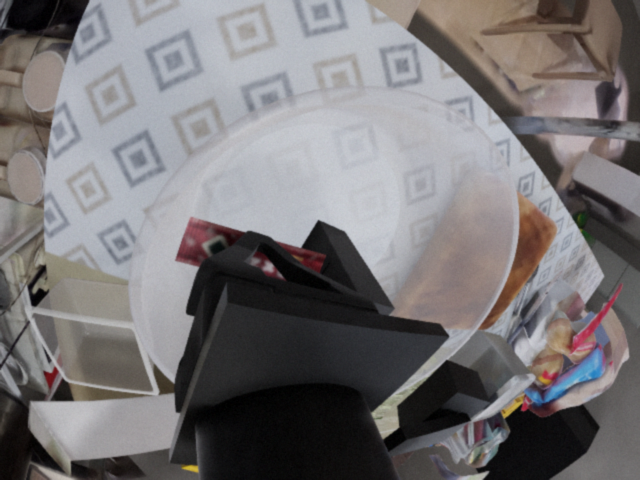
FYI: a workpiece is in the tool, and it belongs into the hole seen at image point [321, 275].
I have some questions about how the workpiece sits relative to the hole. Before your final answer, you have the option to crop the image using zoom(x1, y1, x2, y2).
zoom(140, 100, 400, 360)
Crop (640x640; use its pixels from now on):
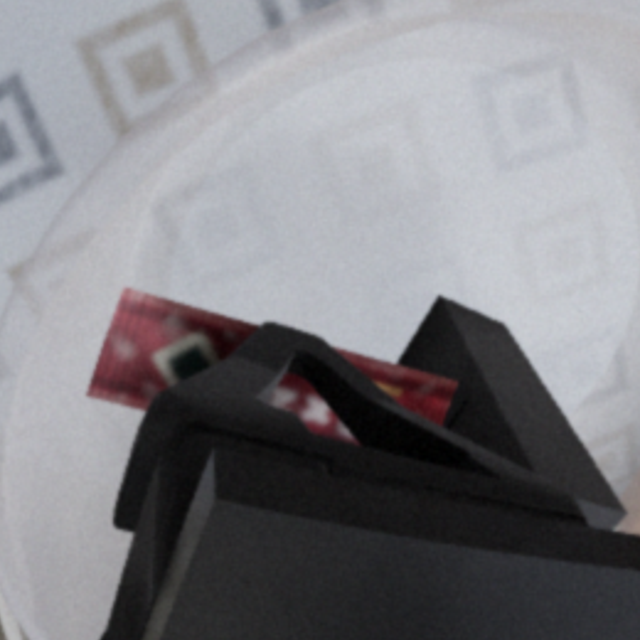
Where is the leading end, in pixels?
(441, 428)
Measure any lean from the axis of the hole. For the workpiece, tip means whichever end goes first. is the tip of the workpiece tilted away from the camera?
yes
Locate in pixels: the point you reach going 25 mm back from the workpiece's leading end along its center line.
(355, 407)
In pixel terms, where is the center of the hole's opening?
(446, 430)
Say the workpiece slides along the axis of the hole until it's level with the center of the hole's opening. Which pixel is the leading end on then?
(465, 436)
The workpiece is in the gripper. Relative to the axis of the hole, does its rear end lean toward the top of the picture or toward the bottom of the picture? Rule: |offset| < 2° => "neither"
down
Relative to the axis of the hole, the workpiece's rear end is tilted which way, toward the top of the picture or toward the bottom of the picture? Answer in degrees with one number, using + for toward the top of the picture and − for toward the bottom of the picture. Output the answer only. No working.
-5.1
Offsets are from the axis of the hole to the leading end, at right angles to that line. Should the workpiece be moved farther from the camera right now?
Yes
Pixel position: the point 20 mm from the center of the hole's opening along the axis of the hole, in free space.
(384, 409)
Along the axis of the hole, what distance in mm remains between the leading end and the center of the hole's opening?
8.0 mm
